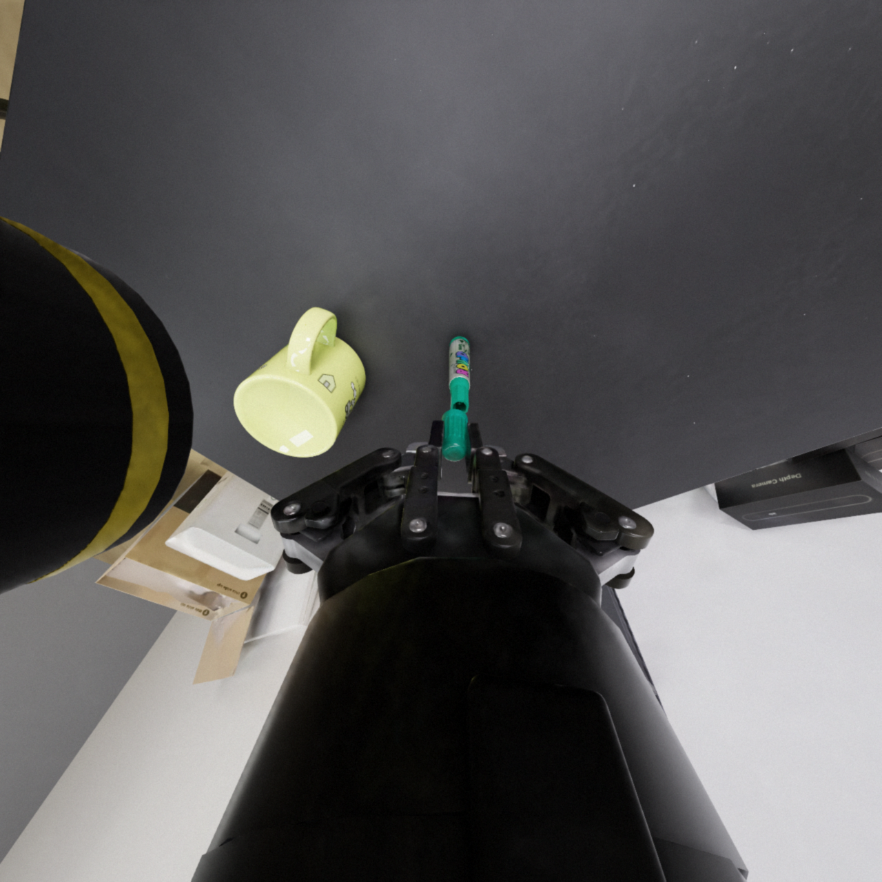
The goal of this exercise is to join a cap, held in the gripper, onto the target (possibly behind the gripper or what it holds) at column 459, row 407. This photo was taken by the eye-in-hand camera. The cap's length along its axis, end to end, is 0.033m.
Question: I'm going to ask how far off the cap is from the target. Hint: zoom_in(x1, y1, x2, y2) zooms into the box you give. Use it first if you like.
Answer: zoom_in(400, 390, 500, 490)
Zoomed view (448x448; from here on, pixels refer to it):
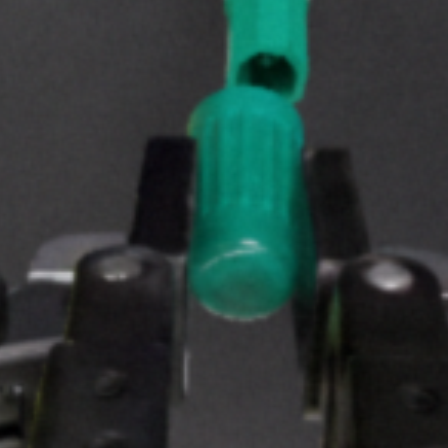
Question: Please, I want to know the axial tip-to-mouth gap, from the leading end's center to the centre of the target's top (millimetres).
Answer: 13.7 mm
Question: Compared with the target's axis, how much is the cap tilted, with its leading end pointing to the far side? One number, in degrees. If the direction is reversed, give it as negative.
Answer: -2
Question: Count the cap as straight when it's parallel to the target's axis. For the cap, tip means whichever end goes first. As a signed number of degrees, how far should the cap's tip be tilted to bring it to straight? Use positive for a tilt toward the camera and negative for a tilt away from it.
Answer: -2°
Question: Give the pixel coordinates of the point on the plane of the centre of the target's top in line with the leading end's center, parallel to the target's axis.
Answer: [245, 82]
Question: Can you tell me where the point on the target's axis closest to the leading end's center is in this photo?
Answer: [266, 130]
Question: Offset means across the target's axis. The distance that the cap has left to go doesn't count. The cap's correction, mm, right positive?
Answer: 3.3 mm
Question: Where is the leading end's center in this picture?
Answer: [244, 133]
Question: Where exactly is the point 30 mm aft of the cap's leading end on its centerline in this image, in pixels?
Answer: [241, 272]
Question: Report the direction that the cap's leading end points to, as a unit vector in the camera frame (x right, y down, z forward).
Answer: [0.05, -0.66, 0.75]
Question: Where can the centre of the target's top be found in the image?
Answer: [266, 79]
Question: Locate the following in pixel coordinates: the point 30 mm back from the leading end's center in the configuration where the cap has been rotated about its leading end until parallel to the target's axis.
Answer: [241, 266]
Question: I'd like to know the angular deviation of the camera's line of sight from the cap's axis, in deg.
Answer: 37°
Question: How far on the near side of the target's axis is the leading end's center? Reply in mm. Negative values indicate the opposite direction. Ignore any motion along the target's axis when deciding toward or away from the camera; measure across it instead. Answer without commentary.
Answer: -0.5
